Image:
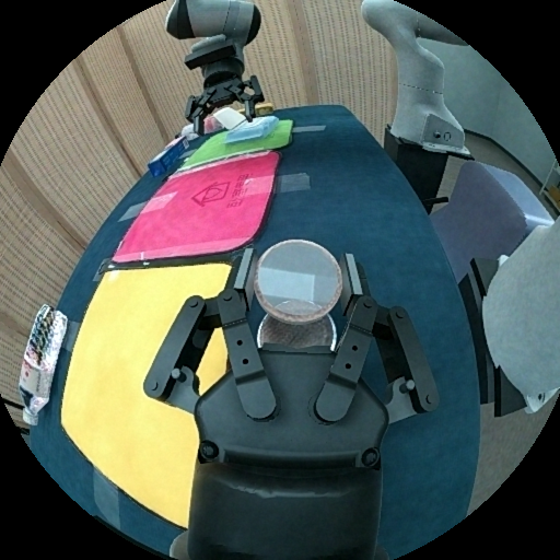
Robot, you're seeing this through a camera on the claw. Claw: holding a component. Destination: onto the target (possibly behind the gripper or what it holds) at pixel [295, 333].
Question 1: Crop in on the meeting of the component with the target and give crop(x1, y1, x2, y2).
crop(160, 190, 400, 430)
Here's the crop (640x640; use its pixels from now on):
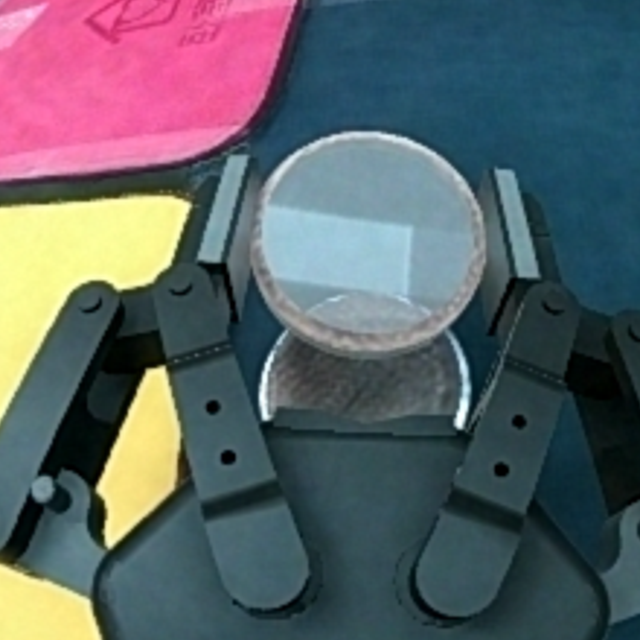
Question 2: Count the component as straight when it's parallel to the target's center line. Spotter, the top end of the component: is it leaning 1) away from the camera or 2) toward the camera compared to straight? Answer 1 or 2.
2
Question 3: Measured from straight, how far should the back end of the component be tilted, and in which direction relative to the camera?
10.8°, away from the camera
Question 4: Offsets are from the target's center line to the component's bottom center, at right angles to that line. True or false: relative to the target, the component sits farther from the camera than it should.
True
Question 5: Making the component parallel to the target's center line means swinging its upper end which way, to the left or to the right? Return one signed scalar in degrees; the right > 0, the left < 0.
-7.3
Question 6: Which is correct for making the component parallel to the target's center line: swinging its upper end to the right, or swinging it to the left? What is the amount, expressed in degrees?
left, 7.3°
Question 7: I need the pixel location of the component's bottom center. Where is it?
(366, 245)
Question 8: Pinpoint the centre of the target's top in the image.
(361, 382)
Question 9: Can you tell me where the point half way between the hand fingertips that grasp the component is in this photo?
(369, 193)
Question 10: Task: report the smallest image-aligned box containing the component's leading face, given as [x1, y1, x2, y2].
[252, 149, 478, 358]
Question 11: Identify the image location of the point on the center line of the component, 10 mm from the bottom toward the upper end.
(368, 229)
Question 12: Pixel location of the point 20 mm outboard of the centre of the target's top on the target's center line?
(351, 355)
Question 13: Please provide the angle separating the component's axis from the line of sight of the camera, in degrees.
23.9°
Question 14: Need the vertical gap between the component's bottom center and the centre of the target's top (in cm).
1.82 cm
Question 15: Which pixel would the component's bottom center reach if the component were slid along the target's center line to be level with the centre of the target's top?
(373, 279)
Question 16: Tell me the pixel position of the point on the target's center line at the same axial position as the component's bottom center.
(352, 358)
